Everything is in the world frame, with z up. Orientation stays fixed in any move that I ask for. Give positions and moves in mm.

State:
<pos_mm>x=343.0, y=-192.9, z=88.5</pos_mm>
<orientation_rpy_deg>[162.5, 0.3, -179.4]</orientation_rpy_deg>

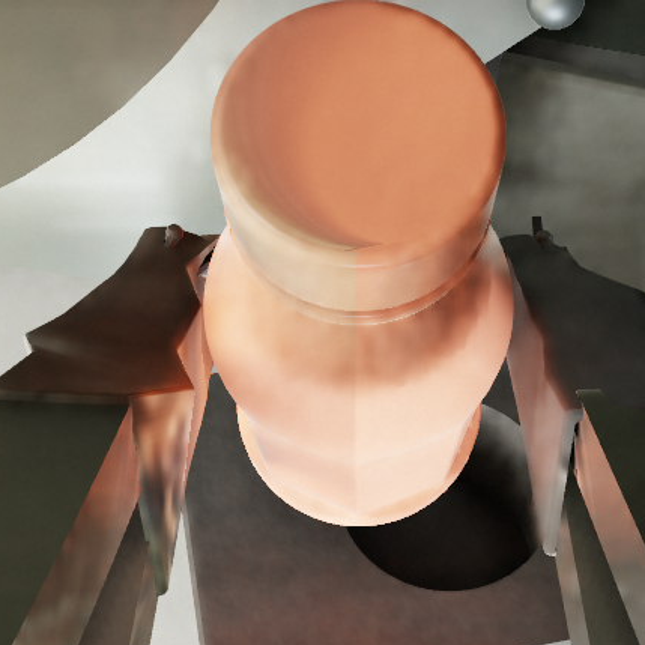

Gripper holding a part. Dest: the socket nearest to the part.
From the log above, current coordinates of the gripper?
x=343.0, y=-192.9, z=88.5

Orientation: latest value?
[162.5, 0.3, -179.4]

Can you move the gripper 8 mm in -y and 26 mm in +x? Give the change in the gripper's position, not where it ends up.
x=26.0, y=-8.0, z=0.0
